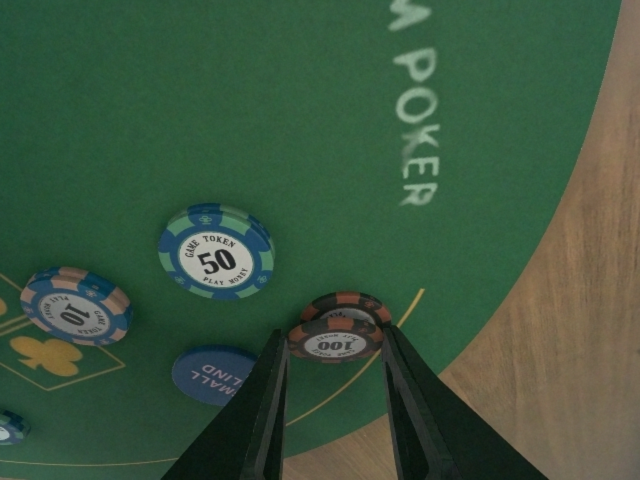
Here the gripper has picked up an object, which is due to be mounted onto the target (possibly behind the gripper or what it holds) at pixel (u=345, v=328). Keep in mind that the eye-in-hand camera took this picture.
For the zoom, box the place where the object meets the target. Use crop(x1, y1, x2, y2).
crop(260, 250, 460, 450)
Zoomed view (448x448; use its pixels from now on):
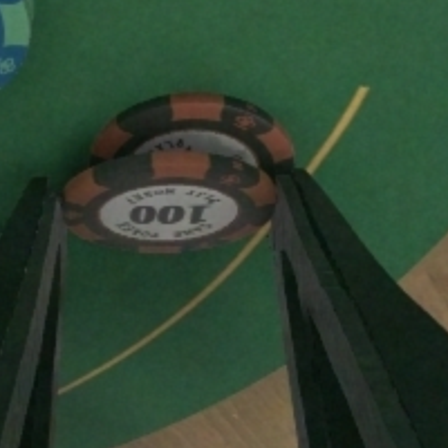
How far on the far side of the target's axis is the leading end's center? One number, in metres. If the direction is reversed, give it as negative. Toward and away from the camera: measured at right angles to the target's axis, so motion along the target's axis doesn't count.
0.000
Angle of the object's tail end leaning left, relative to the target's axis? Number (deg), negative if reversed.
0
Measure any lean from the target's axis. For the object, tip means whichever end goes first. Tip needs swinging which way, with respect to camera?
Away from the camera.
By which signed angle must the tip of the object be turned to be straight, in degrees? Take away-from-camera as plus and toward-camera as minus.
+14°
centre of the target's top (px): [191, 176]
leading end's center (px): [167, 198]
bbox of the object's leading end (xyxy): [60, 148, 275, 238]
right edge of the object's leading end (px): [275, 192]
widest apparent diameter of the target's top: 208 px
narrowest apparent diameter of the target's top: 134 px
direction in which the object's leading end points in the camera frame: [-0.02, -0.77, 0.64]
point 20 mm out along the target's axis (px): [198, 270]
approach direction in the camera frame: [0.00, -0.60, 0.80]
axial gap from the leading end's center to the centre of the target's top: 0.005 m
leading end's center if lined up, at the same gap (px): [193, 198]
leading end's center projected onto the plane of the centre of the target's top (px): [166, 175]
